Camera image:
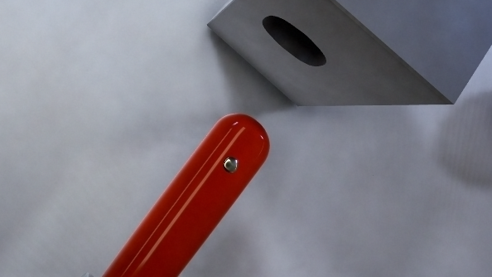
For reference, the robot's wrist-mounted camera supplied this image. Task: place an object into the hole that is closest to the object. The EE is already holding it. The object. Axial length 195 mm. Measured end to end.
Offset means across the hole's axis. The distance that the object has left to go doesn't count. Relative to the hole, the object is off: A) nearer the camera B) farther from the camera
B

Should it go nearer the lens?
Yes

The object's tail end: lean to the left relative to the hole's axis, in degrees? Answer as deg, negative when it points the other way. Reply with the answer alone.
-1

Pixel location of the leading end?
[256, 120]

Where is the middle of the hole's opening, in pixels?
[293, 41]

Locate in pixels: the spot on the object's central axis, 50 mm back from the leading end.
[156, 251]

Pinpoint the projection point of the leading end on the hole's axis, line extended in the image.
[241, 106]

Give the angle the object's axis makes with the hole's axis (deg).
1°
